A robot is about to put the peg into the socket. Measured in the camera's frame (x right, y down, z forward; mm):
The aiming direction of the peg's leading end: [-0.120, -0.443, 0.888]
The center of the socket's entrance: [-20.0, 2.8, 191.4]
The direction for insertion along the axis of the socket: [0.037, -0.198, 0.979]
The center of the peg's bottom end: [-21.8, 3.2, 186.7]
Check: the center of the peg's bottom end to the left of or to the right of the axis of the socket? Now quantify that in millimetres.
2 mm left
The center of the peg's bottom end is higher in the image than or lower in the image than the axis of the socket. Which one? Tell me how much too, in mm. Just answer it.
1 mm higher
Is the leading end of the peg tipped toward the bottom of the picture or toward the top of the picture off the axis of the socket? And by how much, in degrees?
15 deg up
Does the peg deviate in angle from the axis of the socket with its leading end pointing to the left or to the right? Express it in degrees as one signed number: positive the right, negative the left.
-9
